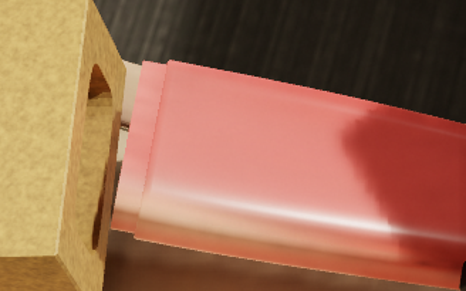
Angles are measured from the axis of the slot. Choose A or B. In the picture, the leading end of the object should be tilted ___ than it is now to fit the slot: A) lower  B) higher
A

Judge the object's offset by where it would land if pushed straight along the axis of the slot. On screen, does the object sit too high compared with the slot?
Yes

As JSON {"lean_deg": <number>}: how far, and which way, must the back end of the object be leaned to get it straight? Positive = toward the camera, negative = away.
{"lean_deg": 15.6}

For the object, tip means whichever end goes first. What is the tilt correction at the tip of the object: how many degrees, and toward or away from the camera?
15.6° away from the camera
